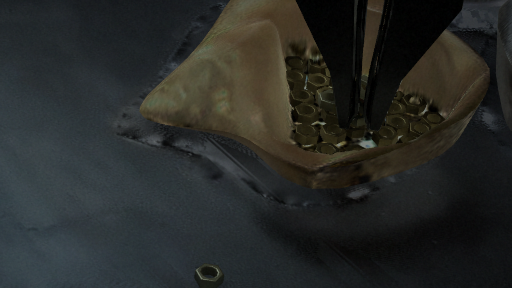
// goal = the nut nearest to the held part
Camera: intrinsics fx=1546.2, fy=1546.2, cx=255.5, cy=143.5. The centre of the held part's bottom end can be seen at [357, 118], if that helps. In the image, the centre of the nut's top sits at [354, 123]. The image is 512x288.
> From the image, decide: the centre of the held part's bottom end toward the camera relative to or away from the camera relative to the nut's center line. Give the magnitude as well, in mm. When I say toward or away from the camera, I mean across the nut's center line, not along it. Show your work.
Lower end at [357, 118], nut at [354, 123]
Gap along the axis ≈ 5.5 mm
Pushed straight on, it lands at [355, 130]
Its miss has a component of 7.3 px toward the camera
Scale that way ≈ 1.68 px/mm
Offset = 7.3 / 1.68 = 4.3 mm
=> 4.3 mm toward
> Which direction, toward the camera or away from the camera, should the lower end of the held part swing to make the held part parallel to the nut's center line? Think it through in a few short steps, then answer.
Lower end at [357, 118]
10 mm back along its center line: [360, 97]
If it were straight, that would be at [362, 95]
The difference has a component of 2.2 px toward the camera
At about 1.67 px/mm, that's 2.2 / 1.67 = 1.3 mm
Its top leans asin(1.3 / 10) = 7° that way, so its lower end points away from the camera
=> Toward
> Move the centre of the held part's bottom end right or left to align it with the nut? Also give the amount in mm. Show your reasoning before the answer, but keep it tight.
Lower end at [357, 118], nut at [354, 123]
Gap along the axis ≈ 5.5 mm
Pushed straight on, it lands at [355, 130]
Its miss has a component of 1.9 px right
Scale that way ≈ 2.85 px/mm
Offset = 1.9 / 2.85 = 0.7 mm
=> 0.7 mm left
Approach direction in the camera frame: [-0.13, 0.78, 0.61]
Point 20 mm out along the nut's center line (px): [364, 77]
